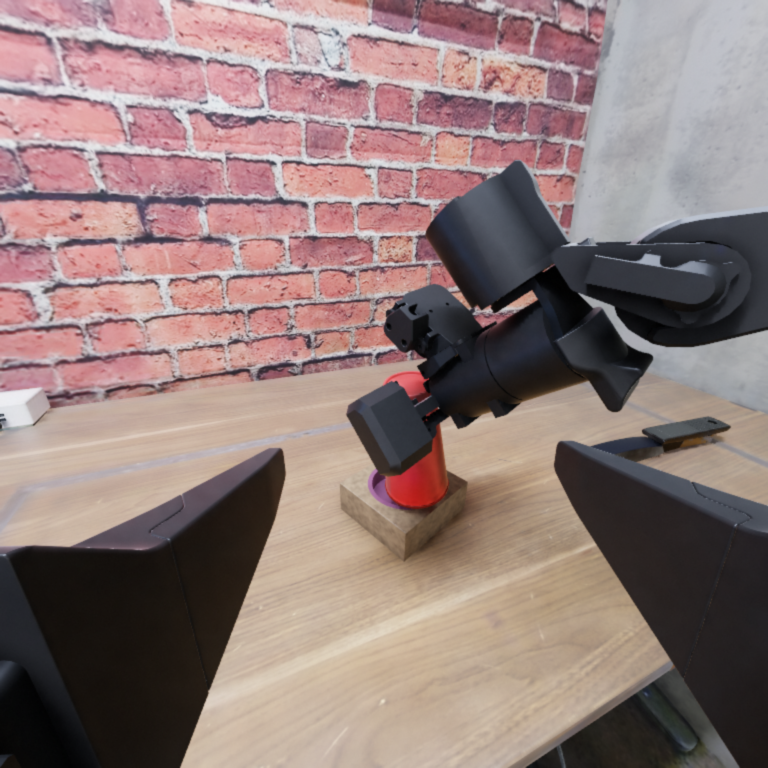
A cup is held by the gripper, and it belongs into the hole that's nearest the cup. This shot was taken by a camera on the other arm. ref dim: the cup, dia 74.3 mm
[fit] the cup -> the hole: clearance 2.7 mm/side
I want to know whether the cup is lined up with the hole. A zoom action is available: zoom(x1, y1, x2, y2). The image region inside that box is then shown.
zoom(340, 360, 590, 610)
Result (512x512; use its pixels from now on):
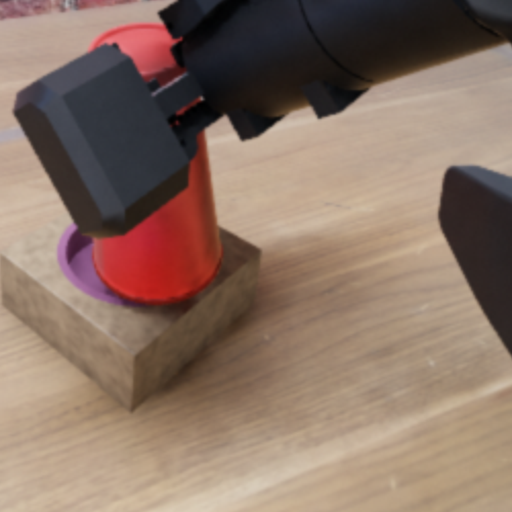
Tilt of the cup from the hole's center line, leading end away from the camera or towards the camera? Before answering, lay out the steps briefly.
If it were straight, the cup would be seen about 50° from end-on
It's seen about 44° from end-on
Its upper end leans 50 - 44 = 6° towards the camera, so its leading end points away from the camera
Final answer: away
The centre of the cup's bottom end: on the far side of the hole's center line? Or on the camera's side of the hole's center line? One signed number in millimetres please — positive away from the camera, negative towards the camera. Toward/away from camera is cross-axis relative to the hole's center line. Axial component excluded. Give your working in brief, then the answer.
Leading end at x=157, y=253, hole at x=131, y=251
Gap along the axis ≈ 15.0 mm
Pushed straight in, it lands at x=155, y=273
Its miss has a component of 20.1 px towards the camera
Scale that way ≈ 1.13 px/mm
Offset = 20.1 / 1.13 = 17.8 mm
Final answer: -17.8
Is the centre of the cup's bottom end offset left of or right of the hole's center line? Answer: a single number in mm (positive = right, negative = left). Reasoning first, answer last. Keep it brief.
Leading end at x=157, y=253, hole at x=131, y=251
Gap along the axis ≈ 15.0 mm
Pushed straight in, it lands at x=155, y=273
Its miss has a component of 25.5 px right
Scale that way ≈ 1.69 px/mm
Offset = 25.5 / 1.69 = 15.1 mm
Final answer: 15.1
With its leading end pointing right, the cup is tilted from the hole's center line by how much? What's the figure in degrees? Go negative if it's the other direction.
6
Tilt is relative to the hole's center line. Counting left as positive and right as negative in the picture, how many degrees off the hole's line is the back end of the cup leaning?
6°
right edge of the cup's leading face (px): x=222, y=253
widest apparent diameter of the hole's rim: 132 px
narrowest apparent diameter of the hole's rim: 87 px
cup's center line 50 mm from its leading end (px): x=151, y=186
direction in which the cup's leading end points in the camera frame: [0.11, 0.87, 0.49]
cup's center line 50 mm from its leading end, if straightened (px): x=162, y=180
